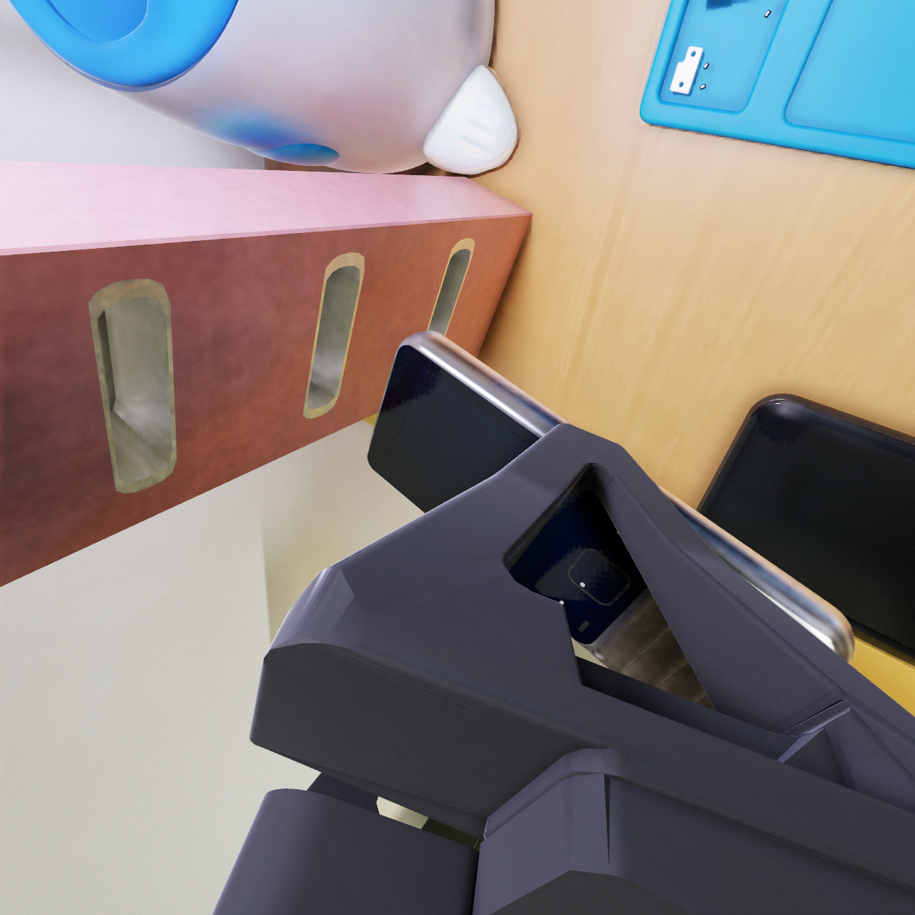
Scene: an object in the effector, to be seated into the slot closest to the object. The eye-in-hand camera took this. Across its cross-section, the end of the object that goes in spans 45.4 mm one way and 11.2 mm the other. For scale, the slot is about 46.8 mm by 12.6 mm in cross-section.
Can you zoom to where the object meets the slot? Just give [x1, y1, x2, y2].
[170, 110, 720, 660]
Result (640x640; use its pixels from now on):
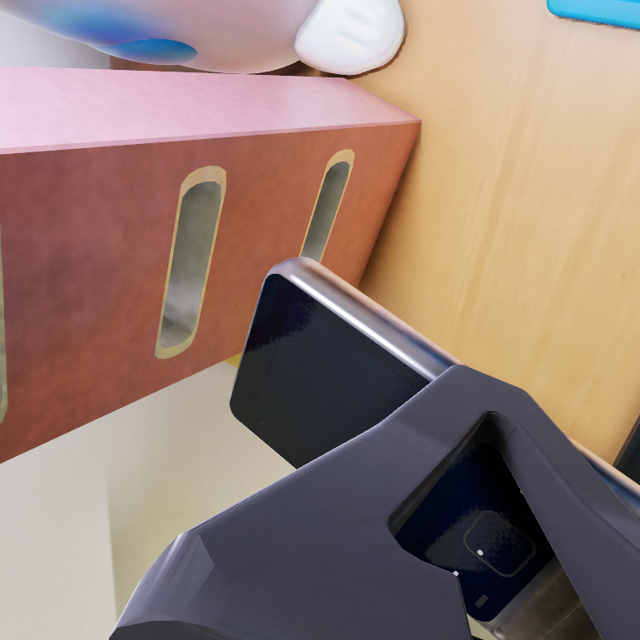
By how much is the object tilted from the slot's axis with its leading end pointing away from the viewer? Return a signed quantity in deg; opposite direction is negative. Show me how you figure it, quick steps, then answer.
If it were straight, the object would be seen about 63° from end-on
It's seen about 63° from end-on
Its back end leans 63 - 63 = 0°
Answer: 0
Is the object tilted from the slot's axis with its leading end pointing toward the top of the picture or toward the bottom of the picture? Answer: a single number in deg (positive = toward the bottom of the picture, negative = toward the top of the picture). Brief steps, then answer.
Leading end at (254, 332)
50 mm back along its center line: (433, 469)
If it were straight, that would be at (435, 466)
The difference has a component of 3.6 px toward the bottom of the picture
At about 4.99 px/mm, that's 3.6 / 4.99 = 0.7 mm
Its back end leans asin(0.7 / 50) = 1° that way, so its leading end points toward the top of the picture
Answer: -1
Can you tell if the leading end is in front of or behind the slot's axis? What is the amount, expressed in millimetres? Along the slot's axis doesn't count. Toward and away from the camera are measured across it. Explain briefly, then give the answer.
Leading end at (254, 332), slot at (189, 271)
Gap along the axis ≈ 27.2 mm
Pushed straight in, it lands at (172, 270)
Its miss has a component of 14.4 px toward the viewer
Scale that way ≈ 2.55 px/mm
Offset = 14.4 / 2.55 = 5.6 mm
Answer: in front, 5.6 mm
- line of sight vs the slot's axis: 55°
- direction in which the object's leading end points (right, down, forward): [-0.76, -0.59, 0.29]
